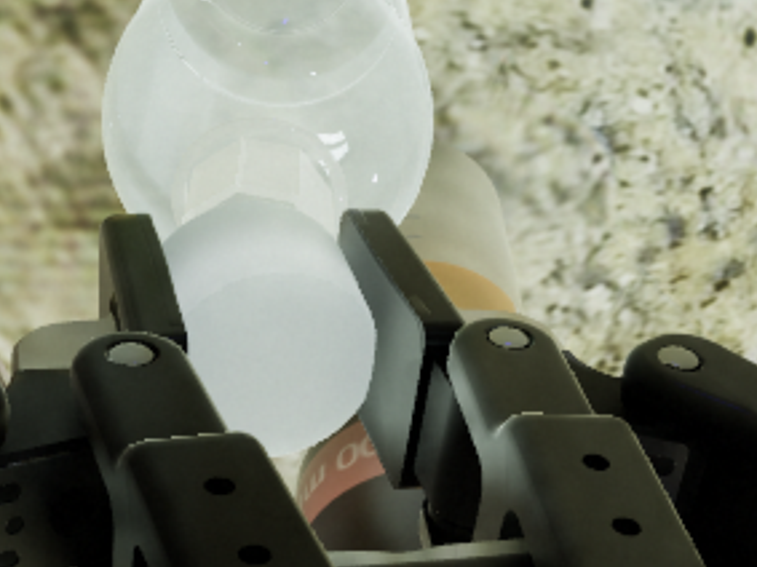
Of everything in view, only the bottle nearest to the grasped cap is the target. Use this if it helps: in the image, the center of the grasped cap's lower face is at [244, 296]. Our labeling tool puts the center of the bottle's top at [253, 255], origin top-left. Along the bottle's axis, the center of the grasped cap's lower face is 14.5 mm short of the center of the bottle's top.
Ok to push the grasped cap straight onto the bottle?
No. Swing the grasped cap's rear end 13.8° left, pivoting on its leading end. Move the grasped cap 2 mm away from the camera. Then push it straight on.
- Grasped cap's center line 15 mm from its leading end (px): [265, 356]
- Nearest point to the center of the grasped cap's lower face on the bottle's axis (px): [247, 307]
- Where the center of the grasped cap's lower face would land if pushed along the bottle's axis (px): [250, 245]
